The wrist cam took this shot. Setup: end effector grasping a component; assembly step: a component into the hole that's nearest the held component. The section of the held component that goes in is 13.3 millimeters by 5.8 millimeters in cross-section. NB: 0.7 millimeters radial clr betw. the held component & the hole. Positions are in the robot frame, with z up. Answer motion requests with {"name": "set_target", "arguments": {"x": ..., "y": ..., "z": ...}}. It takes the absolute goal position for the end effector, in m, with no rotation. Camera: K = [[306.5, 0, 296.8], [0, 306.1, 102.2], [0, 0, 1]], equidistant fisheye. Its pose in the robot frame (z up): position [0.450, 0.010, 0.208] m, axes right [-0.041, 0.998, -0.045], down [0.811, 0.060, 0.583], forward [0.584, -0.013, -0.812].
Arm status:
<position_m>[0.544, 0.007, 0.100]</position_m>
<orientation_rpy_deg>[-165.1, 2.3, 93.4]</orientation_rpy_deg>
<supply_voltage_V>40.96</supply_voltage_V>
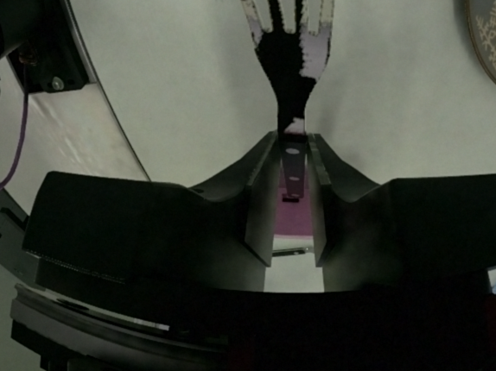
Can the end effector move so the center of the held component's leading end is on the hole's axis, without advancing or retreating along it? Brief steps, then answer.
Now at [0.544, 0.007, 0.100]
Move by [0.000, -0.005, 0.000]
x: 0.544 + 0.000 = 0.544
y: 0.007 - 0.005 = 0.002
z: 0.100 + 0.000 = 0.100
=> {"name": "set_target", "arguments": {"x": 0.544, "y": 0.002, "z": 0.100}}
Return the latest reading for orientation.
[-165.1, 2.3, 93.4]
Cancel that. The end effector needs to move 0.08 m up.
{"name": "set_target", "arguments": {"x": 0.544, "y": 0.007, "z": 0.180}}
